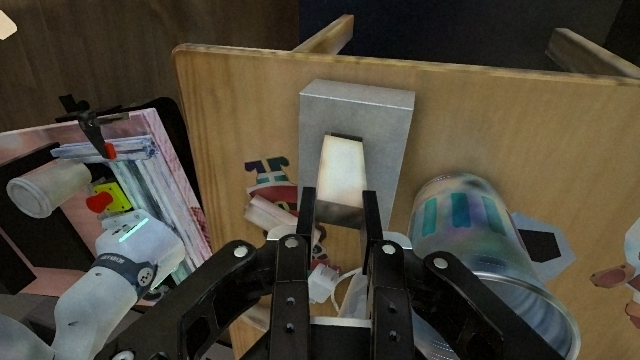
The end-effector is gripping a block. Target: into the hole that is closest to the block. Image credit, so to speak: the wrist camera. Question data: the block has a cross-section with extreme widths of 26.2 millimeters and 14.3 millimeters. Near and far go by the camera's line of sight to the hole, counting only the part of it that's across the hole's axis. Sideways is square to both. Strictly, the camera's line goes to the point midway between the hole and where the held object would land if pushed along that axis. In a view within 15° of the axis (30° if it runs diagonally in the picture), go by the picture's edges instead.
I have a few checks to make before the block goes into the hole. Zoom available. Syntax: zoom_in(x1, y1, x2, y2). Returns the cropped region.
zoom_in(260, 90, 400, 230)
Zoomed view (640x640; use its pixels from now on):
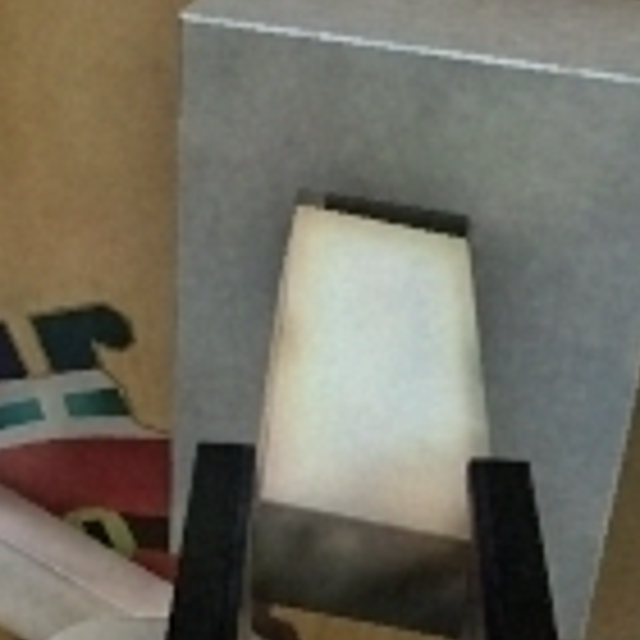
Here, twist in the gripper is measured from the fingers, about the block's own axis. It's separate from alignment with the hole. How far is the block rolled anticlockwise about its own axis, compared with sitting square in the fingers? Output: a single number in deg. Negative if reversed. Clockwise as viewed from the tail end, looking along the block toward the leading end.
-9.3
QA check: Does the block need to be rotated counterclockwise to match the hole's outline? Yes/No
Yes
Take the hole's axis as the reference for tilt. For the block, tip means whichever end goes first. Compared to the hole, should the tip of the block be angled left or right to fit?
Right.
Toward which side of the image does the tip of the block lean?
Left
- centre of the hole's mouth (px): (377, 247)
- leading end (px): (372, 262)
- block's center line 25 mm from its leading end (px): (371, 344)
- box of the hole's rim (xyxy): [290, 187, 470, 305]
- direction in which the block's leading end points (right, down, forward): [0.07, -0.53, 0.85]
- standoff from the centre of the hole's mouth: 5.5 mm
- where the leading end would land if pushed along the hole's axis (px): (380, 247)
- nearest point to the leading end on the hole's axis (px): (369, 261)
